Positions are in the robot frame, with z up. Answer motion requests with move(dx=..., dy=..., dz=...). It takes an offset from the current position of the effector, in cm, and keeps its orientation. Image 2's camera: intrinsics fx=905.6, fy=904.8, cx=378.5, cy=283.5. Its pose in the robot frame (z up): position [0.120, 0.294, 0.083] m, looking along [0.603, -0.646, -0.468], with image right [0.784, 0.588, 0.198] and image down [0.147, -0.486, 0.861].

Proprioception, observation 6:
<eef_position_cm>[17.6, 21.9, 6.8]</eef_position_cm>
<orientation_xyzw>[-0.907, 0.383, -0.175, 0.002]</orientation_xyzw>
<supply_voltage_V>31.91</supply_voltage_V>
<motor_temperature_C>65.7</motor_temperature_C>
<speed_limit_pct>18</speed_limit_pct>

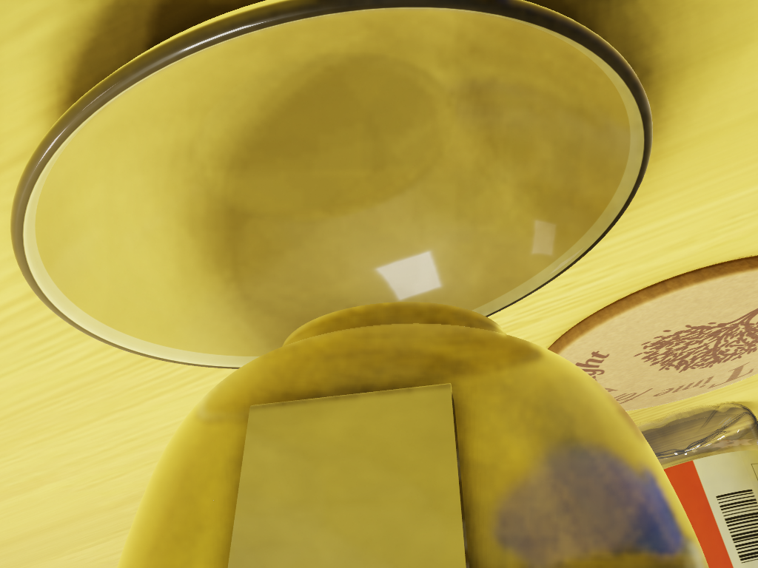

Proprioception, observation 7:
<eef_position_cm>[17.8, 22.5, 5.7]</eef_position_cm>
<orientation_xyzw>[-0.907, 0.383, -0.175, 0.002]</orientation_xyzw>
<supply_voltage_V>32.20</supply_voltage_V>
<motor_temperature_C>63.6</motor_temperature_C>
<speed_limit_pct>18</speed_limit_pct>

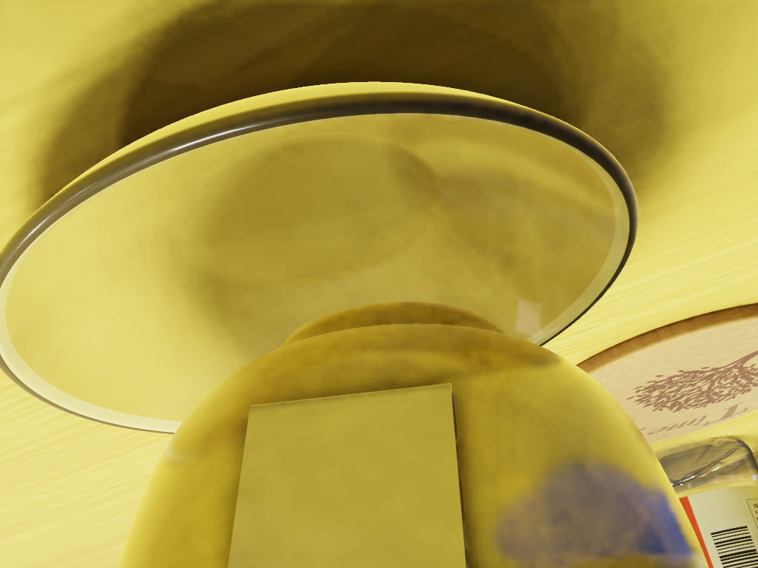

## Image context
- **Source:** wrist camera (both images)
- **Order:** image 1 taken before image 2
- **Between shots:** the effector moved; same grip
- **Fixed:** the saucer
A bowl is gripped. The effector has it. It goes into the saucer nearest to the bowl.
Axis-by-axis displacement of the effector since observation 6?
[0.2, 0.6, -1.1]

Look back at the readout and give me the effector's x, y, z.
[17.8, 22.5, 5.7]

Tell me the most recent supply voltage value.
32.20 V

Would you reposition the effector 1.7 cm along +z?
move(dx=0.0, dy=0.0, dz=1.7)
